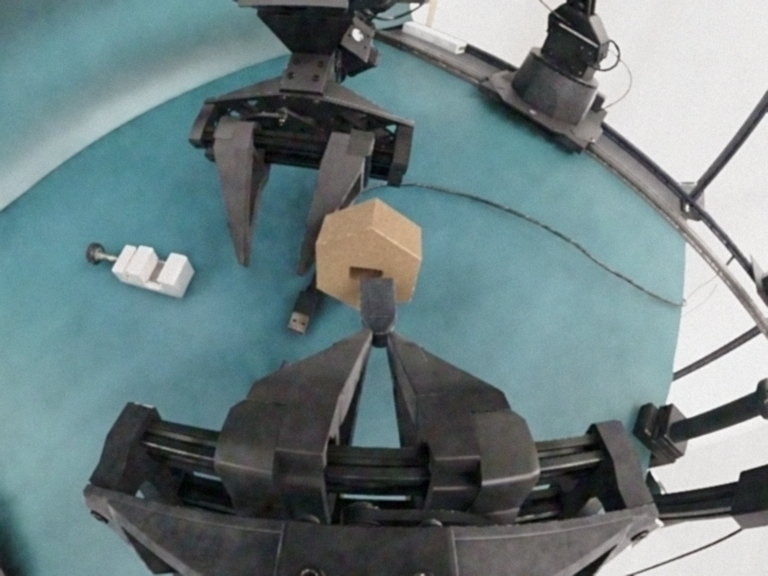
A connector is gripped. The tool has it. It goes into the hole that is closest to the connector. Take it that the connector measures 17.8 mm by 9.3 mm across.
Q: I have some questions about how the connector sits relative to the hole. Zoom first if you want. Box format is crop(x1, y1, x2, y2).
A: crop(290, 220, 430, 360)
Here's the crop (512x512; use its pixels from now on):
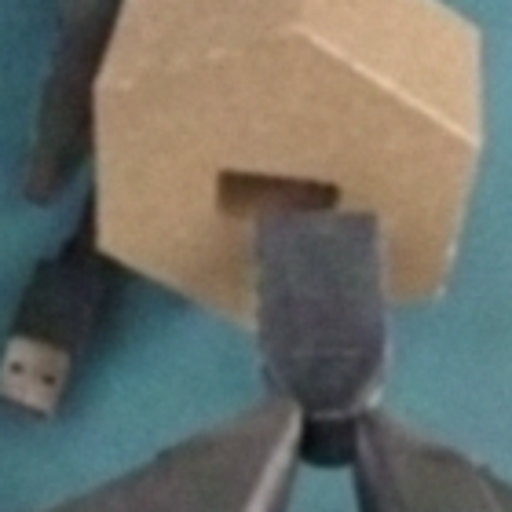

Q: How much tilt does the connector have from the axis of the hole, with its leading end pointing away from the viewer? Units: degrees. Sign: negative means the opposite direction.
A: -12

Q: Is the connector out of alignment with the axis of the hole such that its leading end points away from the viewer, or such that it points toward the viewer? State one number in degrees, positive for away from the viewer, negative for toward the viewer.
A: -12

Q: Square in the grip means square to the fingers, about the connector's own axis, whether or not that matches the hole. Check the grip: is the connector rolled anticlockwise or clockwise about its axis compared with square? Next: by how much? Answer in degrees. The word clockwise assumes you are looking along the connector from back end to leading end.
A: 3° clockwise

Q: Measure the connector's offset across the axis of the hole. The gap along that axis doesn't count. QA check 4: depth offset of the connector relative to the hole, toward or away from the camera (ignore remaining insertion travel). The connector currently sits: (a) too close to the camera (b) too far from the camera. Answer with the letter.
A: a

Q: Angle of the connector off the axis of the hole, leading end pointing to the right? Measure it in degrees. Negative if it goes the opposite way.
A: -9

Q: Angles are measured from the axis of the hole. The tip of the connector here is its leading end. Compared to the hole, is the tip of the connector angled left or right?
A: Left.

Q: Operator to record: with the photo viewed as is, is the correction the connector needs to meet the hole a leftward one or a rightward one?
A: Leftward

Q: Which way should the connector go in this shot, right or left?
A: It should go left.

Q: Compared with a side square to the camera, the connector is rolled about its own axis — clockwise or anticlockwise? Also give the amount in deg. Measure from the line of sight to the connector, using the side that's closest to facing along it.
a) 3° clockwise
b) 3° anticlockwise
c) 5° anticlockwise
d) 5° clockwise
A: d

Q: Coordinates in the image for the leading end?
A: (315, 227)

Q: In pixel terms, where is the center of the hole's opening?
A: (277, 200)

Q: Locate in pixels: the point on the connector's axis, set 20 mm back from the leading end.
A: (322, 355)

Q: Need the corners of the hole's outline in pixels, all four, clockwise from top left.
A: (216, 167), (343, 183), (335, 232), (213, 216)

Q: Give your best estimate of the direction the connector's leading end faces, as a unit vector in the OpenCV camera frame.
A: [-0.06, -0.85, 0.53]

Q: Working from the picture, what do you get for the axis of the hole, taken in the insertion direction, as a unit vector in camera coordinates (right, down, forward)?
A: [0.06, -0.71, 0.70]

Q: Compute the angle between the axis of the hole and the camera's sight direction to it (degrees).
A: 44

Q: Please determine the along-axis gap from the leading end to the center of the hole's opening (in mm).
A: 11

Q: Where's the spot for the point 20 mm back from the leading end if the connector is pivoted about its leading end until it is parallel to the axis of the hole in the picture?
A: (302, 336)

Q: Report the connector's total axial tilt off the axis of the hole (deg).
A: 14
